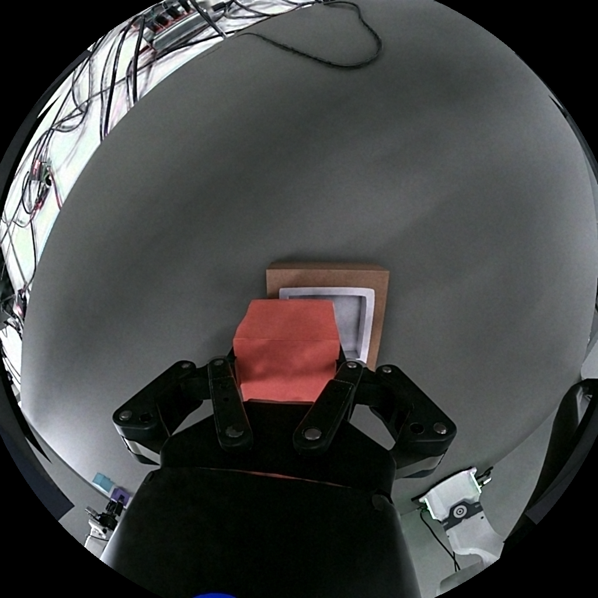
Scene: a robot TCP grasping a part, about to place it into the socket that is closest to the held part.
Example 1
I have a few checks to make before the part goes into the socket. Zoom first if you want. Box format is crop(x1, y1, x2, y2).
crop(130, 190, 410, 470)
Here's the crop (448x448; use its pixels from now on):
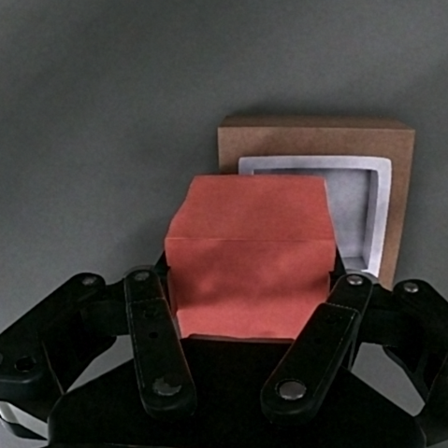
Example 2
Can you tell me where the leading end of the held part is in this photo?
[260, 229]
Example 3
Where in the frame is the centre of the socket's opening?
[314, 223]
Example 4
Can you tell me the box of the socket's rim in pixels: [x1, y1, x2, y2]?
[251, 167, 381, 272]
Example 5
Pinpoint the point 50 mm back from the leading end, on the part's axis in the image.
[256, 291]
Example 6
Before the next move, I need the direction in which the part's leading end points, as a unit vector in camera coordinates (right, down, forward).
[0.01, -0.36, 0.93]
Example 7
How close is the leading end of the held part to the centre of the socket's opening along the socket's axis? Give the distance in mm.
5.8 mm
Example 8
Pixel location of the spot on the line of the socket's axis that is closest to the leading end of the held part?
[316, 228]
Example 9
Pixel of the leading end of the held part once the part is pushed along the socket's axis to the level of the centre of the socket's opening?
[261, 224]
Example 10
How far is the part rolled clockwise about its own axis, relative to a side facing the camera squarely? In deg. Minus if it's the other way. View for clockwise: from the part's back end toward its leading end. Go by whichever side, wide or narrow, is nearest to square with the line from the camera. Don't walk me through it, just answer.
-4
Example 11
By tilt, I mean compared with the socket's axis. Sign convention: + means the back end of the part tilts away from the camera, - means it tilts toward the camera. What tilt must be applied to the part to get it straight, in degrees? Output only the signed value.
-2
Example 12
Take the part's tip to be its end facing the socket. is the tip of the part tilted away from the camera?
no
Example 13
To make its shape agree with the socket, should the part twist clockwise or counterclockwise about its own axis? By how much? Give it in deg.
0°
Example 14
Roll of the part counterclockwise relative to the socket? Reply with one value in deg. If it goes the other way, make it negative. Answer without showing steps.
0
